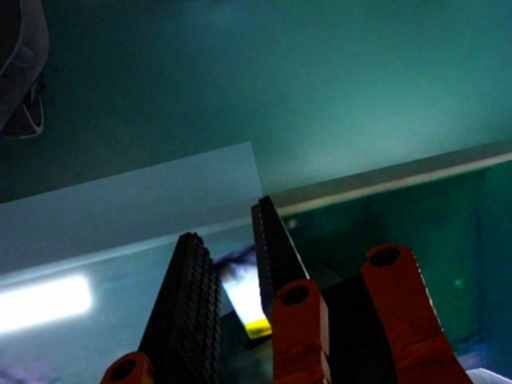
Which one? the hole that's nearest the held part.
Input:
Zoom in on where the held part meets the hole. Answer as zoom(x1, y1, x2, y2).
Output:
zoom(210, 230, 360, 380)
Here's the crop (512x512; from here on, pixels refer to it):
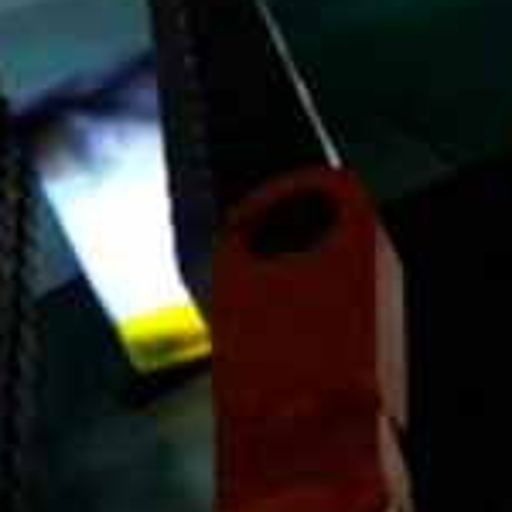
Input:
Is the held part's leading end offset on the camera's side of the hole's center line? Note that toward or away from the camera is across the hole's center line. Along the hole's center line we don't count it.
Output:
Yes
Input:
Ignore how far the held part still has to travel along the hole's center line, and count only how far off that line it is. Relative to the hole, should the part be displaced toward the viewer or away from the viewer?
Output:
Away from the viewer
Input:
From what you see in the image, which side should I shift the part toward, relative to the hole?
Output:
The left
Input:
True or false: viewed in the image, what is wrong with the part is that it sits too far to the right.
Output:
True
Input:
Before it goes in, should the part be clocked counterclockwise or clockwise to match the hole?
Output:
counterclockwise
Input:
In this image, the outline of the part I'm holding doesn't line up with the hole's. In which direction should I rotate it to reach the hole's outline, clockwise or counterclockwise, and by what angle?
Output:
Counterclockwise, 30°.
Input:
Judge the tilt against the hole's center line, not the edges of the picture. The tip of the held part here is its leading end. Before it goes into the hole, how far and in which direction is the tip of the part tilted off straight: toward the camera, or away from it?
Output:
4° toward the camera
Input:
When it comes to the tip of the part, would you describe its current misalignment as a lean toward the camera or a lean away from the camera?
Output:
Toward
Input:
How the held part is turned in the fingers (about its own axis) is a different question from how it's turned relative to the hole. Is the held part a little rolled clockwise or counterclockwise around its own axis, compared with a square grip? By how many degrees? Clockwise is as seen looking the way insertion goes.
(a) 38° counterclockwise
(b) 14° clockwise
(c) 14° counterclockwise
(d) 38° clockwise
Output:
b
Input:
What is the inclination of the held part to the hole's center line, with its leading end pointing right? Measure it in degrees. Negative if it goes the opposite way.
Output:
1
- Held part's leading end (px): [229, 343]
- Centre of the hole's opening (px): [208, 354]
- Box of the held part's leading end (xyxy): [136, 305, 323, 381]
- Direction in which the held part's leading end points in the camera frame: [0.43, 0.89, 0.18]
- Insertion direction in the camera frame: [0.39, 0.89, 0.24]
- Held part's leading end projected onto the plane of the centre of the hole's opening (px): [233, 352]
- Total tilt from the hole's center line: 4°
